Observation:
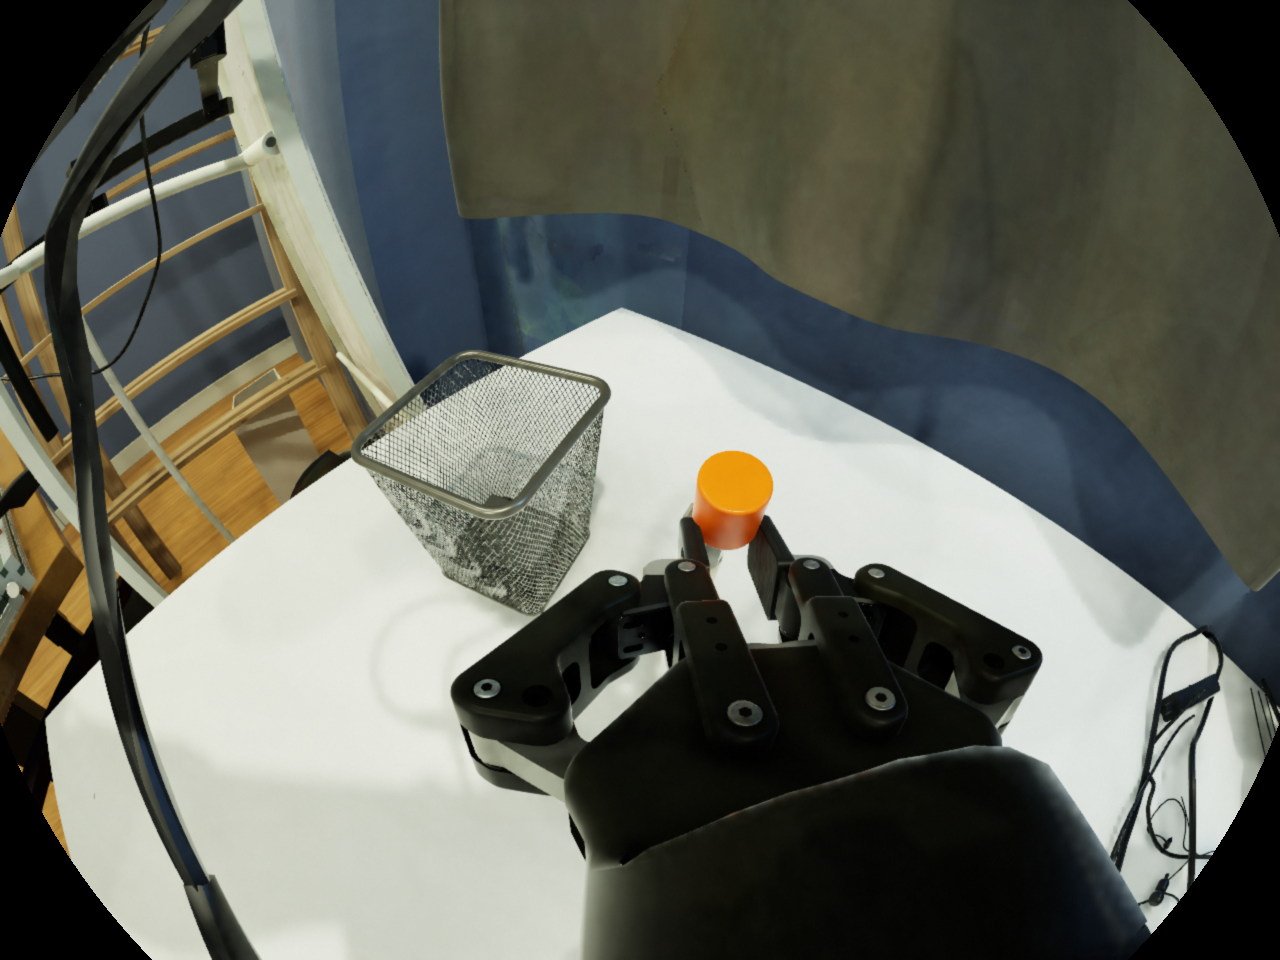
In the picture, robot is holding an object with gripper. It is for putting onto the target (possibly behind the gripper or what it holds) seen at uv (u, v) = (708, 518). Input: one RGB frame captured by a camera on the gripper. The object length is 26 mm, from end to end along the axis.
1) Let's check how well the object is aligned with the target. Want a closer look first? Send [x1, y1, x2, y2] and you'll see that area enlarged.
[620, 420, 800, 600]
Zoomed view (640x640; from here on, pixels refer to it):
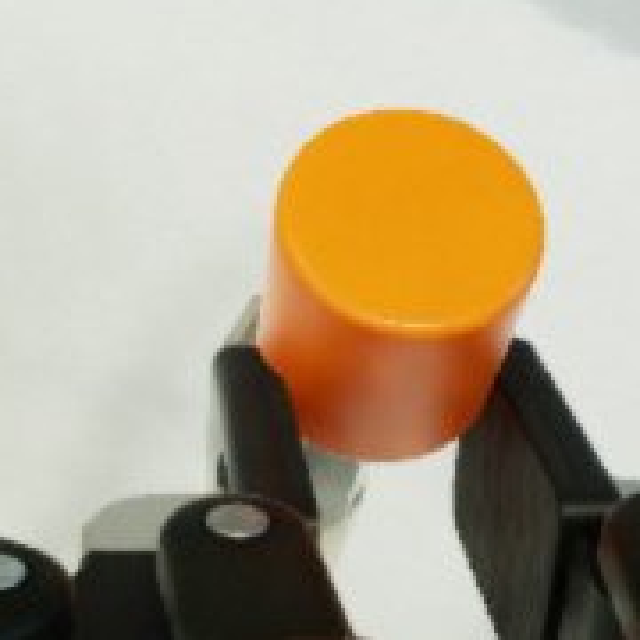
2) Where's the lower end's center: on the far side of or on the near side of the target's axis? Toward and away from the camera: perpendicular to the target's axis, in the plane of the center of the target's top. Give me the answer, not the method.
near side
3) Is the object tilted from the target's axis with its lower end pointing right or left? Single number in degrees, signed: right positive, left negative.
0
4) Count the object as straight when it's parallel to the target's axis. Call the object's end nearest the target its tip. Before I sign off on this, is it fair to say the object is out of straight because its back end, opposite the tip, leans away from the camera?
No
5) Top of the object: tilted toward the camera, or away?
Toward
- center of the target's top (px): (314, 349)
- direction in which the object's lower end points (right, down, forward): [0.02, 0.55, 0.83]
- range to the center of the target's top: 18.1 cm
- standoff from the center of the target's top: 8.4 mm
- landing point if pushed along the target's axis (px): (361, 408)
